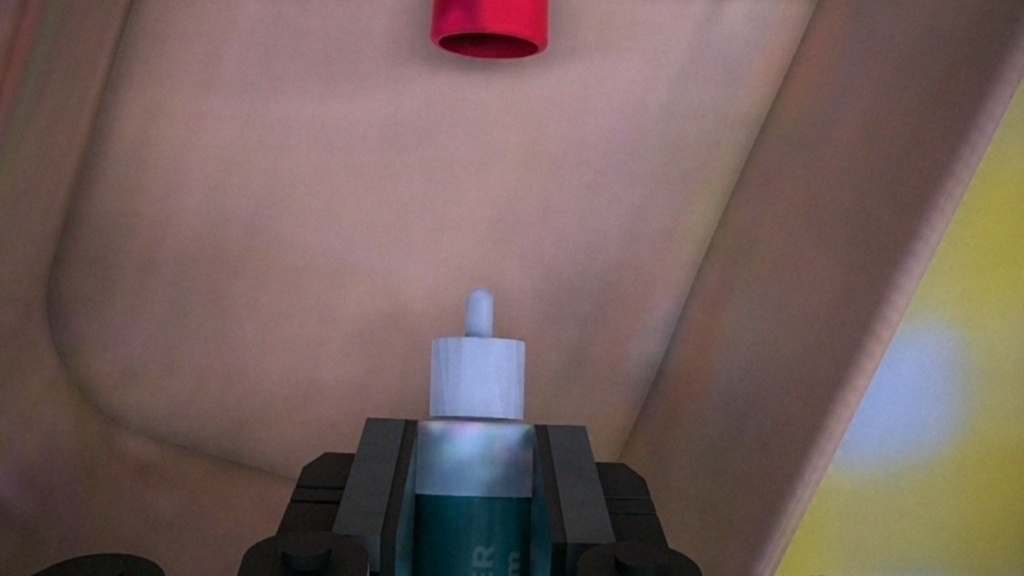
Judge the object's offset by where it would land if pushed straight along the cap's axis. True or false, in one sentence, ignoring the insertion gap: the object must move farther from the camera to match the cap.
True, it must move farther from the camera.
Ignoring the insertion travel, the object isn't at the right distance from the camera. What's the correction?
Move it farther from the camera.
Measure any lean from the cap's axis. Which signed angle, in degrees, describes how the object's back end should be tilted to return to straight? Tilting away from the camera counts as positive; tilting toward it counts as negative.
+5°
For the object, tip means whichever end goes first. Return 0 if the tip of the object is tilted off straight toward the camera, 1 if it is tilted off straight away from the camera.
1
